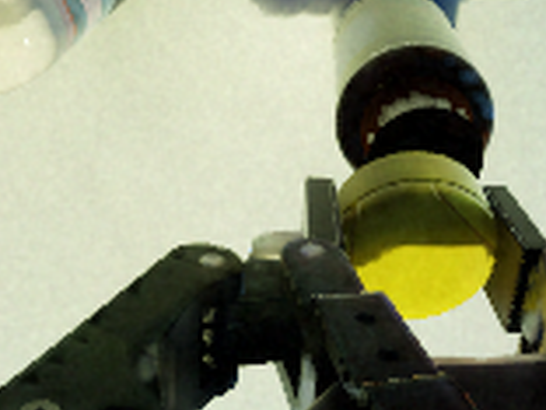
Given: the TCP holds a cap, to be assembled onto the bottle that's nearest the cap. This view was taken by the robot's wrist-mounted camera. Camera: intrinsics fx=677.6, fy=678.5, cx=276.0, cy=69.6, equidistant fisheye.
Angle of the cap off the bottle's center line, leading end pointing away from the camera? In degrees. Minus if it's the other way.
-7
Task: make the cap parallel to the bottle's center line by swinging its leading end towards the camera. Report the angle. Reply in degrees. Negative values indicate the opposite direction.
-7
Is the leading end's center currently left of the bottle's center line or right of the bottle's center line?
left
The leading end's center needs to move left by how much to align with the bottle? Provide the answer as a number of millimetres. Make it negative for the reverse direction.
-7.9
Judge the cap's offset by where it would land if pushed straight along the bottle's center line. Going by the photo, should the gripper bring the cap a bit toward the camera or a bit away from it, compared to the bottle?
A bit toward the camera, 3.7 mm.
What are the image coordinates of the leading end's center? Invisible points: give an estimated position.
[407, 218]
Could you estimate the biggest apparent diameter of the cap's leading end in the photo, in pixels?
159
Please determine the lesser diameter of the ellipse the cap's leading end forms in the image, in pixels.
122
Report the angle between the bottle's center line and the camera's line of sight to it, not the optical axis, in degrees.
28
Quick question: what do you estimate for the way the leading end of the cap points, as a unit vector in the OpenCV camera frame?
[0.05, -0.44, 0.90]
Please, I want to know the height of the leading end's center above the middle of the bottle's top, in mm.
19.8
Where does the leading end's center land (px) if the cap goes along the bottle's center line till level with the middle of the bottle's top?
[400, 180]
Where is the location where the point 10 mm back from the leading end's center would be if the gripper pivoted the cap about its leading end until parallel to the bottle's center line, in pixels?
[411, 240]
